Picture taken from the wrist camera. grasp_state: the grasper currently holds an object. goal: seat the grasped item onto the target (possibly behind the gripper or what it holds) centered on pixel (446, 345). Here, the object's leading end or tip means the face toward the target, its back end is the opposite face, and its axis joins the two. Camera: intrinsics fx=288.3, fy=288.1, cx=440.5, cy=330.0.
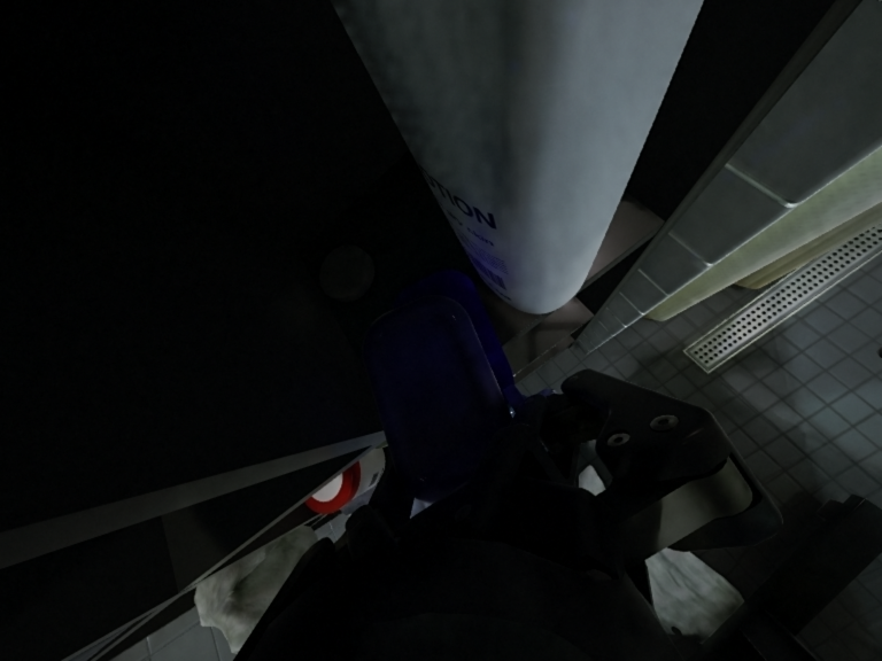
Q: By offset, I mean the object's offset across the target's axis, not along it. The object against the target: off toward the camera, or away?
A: toward the camera
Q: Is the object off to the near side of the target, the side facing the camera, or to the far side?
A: near
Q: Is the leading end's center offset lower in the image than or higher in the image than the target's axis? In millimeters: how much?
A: 30 mm lower
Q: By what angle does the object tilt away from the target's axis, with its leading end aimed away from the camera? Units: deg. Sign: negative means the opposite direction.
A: +6
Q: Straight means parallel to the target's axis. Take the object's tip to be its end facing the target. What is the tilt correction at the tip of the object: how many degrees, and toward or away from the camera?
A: 6° toward the camera
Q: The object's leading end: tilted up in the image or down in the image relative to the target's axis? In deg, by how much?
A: 2° down
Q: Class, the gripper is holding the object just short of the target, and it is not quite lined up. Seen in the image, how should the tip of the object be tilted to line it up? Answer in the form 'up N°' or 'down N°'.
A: up 2°
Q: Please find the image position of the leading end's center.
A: (434, 392)
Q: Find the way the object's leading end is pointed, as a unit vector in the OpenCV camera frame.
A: [0.22, 0.21, 0.95]
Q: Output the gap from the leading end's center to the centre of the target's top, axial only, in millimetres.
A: 36
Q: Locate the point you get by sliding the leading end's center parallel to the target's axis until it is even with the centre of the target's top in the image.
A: (452, 391)
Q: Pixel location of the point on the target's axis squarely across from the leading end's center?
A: (428, 337)
